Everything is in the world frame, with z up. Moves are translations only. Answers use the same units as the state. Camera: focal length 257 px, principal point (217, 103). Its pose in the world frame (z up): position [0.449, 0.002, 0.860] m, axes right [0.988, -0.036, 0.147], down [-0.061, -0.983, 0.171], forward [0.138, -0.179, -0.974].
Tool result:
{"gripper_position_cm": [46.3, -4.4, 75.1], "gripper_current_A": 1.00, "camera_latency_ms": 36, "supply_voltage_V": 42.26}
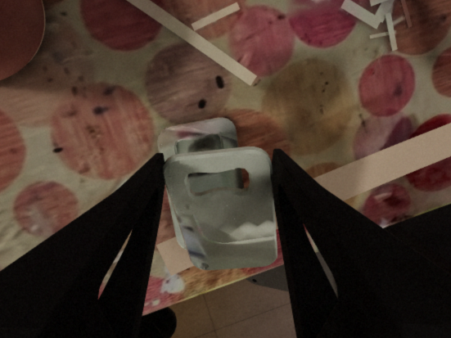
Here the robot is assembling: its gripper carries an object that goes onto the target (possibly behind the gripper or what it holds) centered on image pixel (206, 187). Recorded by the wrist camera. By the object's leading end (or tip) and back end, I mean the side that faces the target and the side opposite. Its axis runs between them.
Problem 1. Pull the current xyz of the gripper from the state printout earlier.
[46.3, -4.4, 75.1]

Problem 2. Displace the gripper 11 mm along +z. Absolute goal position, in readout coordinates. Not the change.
[46.3, -4.4, 76.2]

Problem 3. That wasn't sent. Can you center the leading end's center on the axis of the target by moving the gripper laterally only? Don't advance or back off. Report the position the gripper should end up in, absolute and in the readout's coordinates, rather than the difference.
[45.6, -4.6, 75.1]
